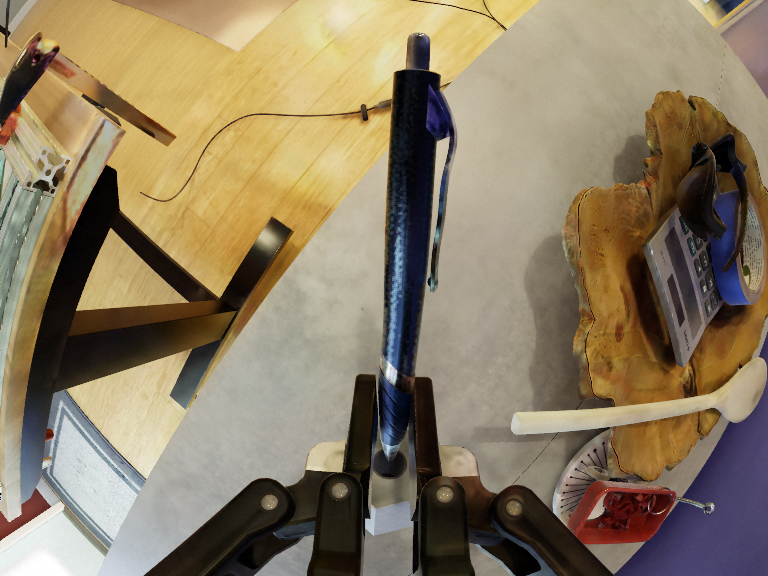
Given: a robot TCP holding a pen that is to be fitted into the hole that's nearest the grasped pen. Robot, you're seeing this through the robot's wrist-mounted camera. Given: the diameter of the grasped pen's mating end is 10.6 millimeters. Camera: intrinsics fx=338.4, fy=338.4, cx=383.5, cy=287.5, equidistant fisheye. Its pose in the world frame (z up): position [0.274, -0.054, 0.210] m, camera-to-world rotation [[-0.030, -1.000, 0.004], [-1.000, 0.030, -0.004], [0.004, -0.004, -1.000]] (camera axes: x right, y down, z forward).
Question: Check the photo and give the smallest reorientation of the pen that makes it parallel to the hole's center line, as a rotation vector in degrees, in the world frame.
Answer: [0, -8, 0]
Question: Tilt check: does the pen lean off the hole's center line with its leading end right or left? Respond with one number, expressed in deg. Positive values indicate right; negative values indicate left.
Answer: 1.2
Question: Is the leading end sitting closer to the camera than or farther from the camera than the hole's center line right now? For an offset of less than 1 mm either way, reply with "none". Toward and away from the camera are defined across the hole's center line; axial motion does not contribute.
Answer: Farther
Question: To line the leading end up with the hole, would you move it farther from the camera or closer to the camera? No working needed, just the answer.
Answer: Closer
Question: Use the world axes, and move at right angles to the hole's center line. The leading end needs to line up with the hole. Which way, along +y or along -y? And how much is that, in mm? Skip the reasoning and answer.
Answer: +y, 0.4 mm
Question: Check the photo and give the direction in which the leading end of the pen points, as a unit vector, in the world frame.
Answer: [-0.89, 0.06, -0.45]
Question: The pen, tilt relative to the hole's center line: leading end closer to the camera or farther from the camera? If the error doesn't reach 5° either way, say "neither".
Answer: Closer
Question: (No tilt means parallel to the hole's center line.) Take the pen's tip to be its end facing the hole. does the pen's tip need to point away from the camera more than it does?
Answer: yes
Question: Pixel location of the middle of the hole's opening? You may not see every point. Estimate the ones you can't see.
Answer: (389, 463)
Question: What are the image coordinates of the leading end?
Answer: (390, 458)
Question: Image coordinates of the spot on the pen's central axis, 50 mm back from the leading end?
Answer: (398, 369)
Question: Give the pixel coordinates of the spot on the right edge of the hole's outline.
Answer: (405, 465)
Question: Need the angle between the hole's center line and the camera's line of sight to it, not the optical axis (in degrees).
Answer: 26.2°
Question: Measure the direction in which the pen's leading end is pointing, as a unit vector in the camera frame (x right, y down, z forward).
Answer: [-0.04, 0.89, 0.45]
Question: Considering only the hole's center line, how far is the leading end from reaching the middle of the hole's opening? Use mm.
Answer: 1.5 mm
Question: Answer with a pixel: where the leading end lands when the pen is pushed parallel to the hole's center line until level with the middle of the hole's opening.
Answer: (389, 460)
